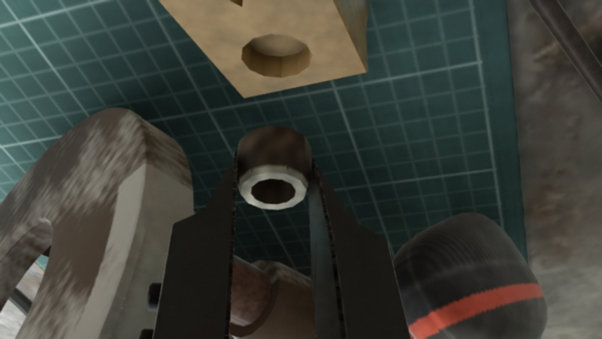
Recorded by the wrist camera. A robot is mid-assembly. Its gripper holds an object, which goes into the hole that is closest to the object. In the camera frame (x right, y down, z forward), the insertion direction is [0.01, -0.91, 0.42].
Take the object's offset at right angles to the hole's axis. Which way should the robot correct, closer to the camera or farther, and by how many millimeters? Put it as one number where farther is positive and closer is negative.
+3 mm
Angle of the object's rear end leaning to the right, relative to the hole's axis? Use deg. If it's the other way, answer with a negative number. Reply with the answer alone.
0
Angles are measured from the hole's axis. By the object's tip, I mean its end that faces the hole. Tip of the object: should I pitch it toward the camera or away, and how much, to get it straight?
Toward, 12°
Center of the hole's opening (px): (276, 57)
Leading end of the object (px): (274, 150)
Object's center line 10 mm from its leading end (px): (273, 181)
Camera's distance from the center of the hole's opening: 15.9 cm
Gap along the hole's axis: 31 mm
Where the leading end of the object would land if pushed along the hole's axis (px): (277, 50)
